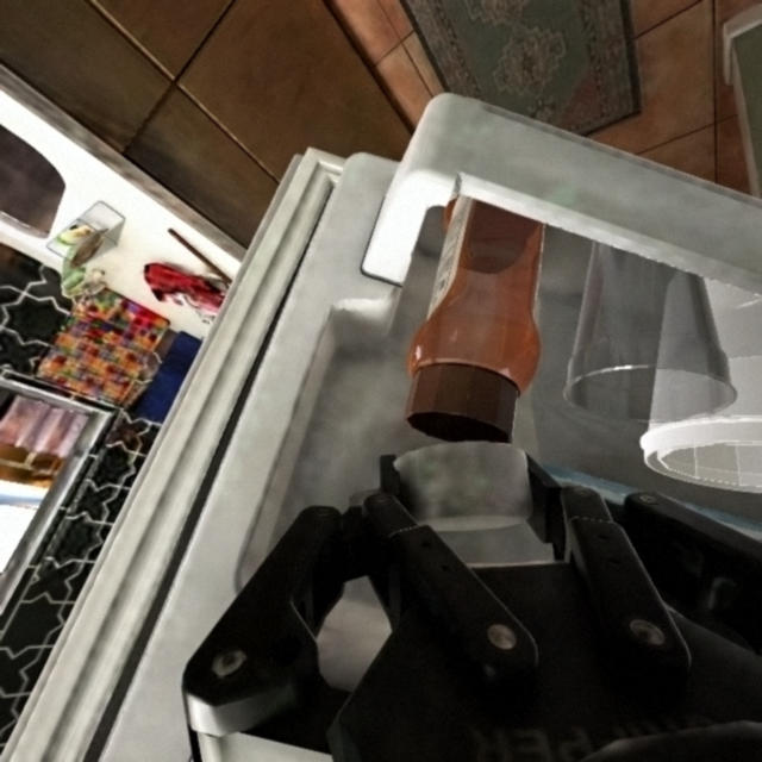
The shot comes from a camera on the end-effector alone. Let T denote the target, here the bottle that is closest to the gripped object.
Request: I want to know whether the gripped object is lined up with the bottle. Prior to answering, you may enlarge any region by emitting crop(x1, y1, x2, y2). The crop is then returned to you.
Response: crop(340, 340, 540, 540)
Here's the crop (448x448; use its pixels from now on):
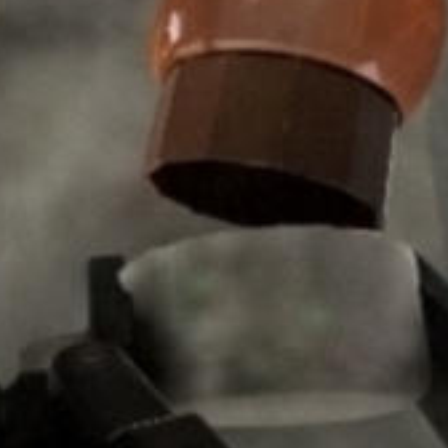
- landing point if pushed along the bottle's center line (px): (274, 201)
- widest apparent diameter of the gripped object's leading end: 297 px
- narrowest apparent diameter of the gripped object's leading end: 82 px
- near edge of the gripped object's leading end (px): (266, 225)
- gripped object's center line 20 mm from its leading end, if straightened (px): (242, 384)
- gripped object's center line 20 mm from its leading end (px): (275, 386)

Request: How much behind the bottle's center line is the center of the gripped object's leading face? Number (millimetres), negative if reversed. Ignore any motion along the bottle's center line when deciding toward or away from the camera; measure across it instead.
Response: -2.7

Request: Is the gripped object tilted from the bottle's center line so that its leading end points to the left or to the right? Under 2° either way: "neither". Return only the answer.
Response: left

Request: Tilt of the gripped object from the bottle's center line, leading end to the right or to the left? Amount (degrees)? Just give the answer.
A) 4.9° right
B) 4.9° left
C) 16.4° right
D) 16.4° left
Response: D
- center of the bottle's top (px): (258, 202)
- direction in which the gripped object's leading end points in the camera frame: [-0.02, -0.87, 0.49]
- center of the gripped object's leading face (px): (261, 273)

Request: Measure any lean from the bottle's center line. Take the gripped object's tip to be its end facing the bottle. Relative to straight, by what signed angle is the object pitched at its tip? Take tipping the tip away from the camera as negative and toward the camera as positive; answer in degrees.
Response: -5.8°

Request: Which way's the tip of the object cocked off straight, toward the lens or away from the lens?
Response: Away
